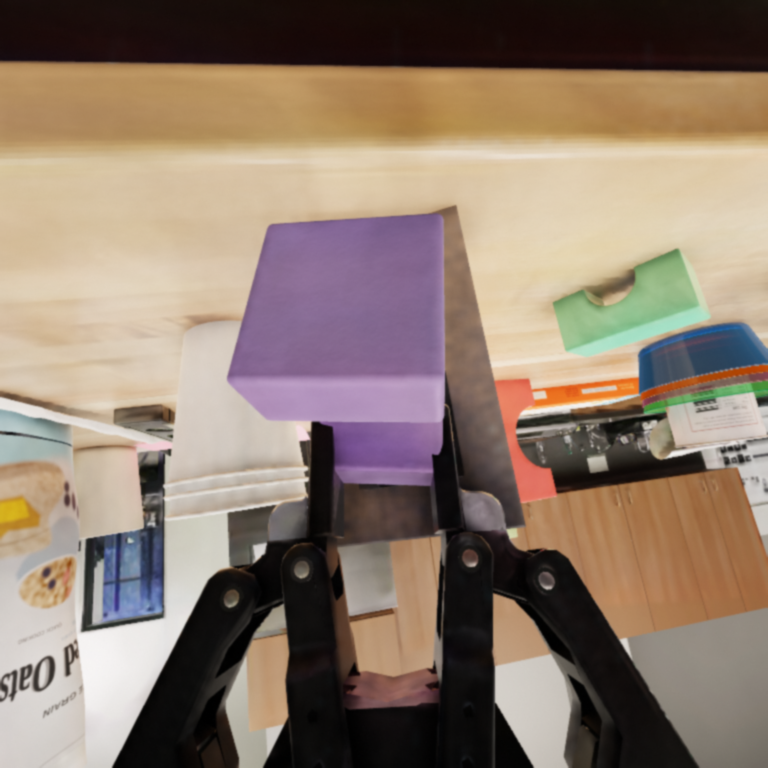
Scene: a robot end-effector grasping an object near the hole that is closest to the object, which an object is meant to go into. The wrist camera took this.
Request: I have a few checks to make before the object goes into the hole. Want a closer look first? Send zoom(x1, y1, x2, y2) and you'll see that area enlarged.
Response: zoom(140, 200, 490, 550)
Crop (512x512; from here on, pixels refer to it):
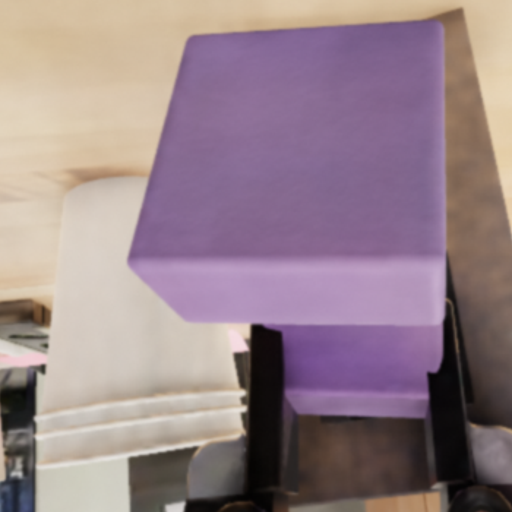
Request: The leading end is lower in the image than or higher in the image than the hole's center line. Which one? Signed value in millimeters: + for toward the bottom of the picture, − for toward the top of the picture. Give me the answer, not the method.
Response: 1.1
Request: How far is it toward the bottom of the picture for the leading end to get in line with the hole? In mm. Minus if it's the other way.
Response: -1.1
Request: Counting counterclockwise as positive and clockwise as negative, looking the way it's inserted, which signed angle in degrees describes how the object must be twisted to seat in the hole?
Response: 9°
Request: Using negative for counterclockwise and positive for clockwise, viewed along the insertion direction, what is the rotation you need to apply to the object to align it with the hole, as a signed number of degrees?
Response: -9°
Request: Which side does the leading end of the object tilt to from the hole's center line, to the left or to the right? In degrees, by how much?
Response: 8 deg left
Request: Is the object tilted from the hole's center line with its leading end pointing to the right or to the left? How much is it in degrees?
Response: 8 deg left
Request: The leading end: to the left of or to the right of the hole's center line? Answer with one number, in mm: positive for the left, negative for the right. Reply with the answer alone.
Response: 2.8
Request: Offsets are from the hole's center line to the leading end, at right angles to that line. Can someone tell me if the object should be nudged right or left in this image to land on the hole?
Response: It should be nudged right.
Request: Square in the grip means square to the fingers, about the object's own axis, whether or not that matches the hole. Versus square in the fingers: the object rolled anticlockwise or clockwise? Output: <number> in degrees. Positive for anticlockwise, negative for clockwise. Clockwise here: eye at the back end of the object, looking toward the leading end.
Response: -6
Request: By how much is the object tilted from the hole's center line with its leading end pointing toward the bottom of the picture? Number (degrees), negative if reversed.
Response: 15
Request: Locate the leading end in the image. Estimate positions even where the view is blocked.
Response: [364, 336]
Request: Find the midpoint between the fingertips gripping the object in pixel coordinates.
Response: [352, 312]
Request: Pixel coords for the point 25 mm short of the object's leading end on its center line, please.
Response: [349, 293]
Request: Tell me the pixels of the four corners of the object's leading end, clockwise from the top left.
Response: [297, 265], [442, 264], [443, 420], [279, 414]
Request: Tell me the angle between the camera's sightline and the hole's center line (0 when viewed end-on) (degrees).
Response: 15
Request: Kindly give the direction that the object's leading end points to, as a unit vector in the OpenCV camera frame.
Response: [0.13, 0.45, 0.88]
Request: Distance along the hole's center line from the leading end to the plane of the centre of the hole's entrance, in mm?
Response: Can't tell exactly when looking along the axis: about 3 to 19 mm. A look from the side would help.
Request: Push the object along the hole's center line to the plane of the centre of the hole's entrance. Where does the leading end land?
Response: [372, 339]
